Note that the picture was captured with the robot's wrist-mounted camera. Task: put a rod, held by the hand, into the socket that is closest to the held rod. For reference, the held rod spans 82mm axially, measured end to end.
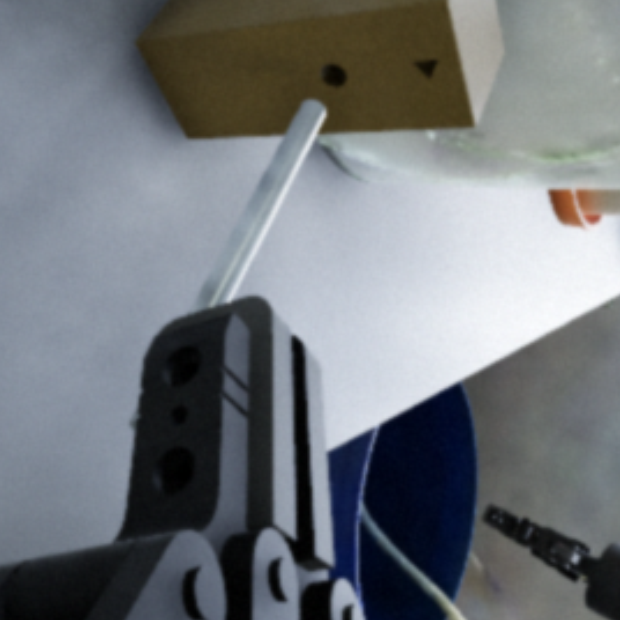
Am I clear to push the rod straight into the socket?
Yes. It's lined up and straight, so slide it straight in.

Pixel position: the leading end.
[313, 109]

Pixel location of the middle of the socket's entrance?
[333, 75]

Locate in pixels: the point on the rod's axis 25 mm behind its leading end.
[272, 188]

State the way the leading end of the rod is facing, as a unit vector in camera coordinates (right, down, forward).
[0.39, -0.76, 0.52]

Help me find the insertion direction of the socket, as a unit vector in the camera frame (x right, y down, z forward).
[0.41, -0.76, 0.51]

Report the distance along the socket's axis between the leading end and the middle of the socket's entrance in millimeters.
11.9 mm

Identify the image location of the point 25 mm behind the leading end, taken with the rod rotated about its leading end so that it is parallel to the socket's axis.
[269, 188]

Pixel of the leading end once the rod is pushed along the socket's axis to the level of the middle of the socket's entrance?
[332, 76]

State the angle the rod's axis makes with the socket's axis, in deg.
1.2
